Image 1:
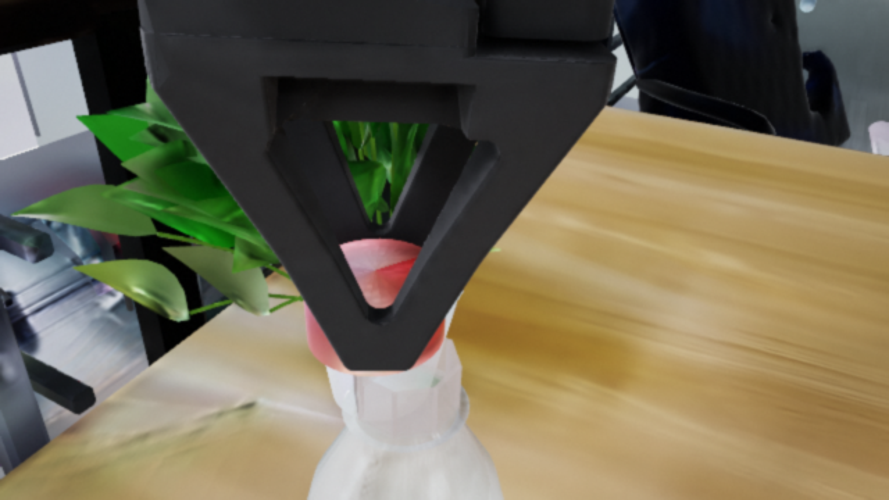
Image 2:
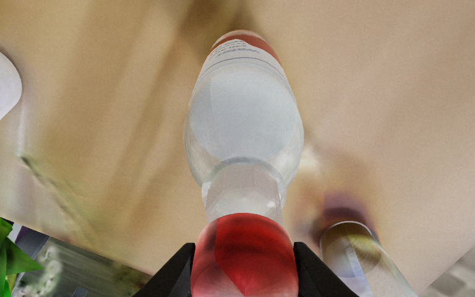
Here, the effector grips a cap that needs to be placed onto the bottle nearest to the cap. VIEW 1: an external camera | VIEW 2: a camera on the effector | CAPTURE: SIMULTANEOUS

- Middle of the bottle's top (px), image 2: (244, 219)
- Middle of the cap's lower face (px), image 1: (376, 331)
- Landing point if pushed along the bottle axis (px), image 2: (244, 235)
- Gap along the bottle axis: 8.1 mm
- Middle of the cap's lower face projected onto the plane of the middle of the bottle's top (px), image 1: (377, 358)

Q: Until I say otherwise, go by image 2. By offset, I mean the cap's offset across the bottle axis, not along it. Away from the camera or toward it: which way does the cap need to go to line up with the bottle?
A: toward

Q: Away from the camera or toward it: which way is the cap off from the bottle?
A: away
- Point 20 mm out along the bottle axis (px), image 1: (407, 289)
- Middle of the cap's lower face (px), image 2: (244, 252)
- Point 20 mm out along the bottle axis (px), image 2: (245, 263)
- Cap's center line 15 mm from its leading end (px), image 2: (245, 289)
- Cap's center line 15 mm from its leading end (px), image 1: (375, 278)
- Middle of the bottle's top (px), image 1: (406, 358)

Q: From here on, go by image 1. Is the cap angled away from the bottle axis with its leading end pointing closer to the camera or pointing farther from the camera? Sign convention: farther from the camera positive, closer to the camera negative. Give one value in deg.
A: 0
